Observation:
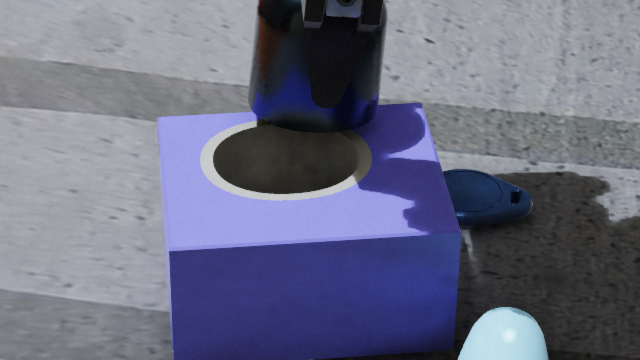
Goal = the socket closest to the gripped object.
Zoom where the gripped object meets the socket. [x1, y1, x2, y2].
[130, 0, 450, 320]
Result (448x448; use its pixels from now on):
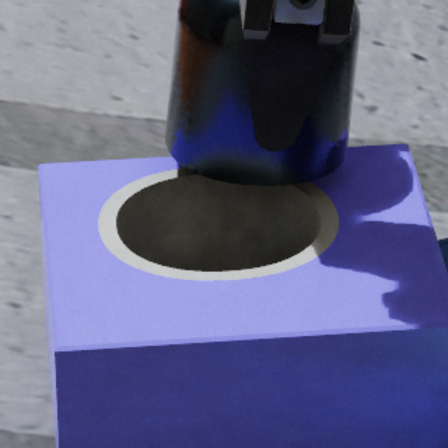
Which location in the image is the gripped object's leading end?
(256, 144)
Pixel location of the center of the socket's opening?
(218, 220)
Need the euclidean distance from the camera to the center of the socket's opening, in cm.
51.2 cm
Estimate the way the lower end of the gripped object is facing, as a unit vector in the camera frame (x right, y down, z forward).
[-0.09, 0.82, 0.56]
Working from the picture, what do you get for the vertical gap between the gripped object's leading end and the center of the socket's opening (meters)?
0.0061
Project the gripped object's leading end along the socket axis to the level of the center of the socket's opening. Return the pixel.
(255, 169)
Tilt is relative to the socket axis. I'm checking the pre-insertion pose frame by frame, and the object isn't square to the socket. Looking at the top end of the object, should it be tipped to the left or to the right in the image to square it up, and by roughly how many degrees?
To the left, about 5°
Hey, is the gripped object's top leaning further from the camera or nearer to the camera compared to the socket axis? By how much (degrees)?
0 degrees
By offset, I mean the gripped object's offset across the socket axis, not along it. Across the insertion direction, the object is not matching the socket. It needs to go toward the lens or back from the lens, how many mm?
Toward the lens, 18.9 mm.
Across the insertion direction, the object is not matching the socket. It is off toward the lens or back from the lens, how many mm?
Back from the lens, 18.9 mm.
